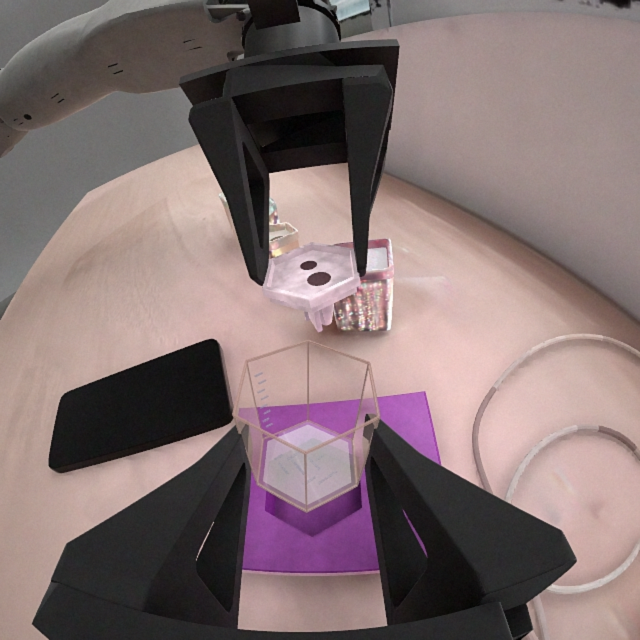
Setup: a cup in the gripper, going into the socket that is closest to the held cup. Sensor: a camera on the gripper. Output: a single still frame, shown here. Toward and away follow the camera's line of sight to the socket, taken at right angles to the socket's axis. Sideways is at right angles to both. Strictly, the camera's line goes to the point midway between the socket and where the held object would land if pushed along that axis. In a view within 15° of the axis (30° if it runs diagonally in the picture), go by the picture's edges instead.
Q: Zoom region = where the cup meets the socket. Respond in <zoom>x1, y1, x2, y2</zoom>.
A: <zoom>140, 340, 420, 620</zoom>
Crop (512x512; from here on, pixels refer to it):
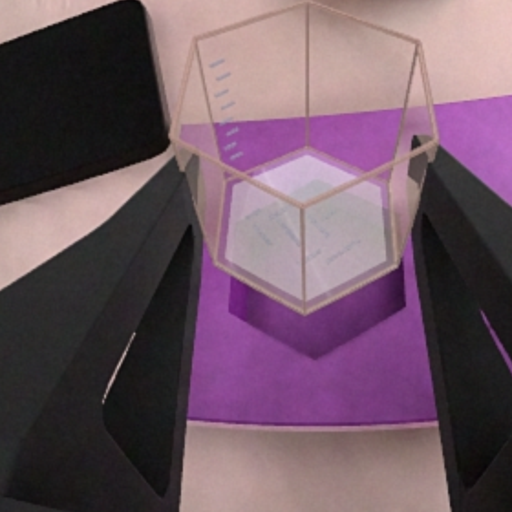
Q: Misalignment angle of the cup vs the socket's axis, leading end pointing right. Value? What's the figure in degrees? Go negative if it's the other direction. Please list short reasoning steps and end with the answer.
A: Leading end at [306, 225]
30 mm back along its center line: [305, 138]
If it were straight, that would be at [274, 161]
The difference has a component of 38.2 px right
At about 5.59 px/mm, that's 38.2 / 5.59 = 6.8 mm
Its rear end leans asin(6.8 / 30) = 13° that way, so its leading end points left
So: -13
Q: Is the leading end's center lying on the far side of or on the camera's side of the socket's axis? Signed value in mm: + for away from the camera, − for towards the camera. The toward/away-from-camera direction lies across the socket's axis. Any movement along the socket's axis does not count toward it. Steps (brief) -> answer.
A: Leading end at [306, 225], socket at [315, 264]
Gap along the axis ≈ 11.9 mm
Pushed straight in, it lands at [315, 243]
Its miss has a component of 18.5 px away from the camera
Scale that way ≈ 3.91 px/mm
Offset = 18.5 / 3.91 = 4.7 mm
So: 4.7
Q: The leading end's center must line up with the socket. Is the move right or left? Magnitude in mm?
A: left, 2.4 mm
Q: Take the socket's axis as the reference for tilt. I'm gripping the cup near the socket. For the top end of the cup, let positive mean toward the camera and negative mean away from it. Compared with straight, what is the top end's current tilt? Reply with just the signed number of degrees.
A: -4
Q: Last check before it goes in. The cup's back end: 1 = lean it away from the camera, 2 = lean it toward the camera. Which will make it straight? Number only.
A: 2
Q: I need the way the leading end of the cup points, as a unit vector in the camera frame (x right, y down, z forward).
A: [-0.02, 0.83, 0.55]
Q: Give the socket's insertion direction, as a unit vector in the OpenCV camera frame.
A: [0.15, 0.73, 0.67]
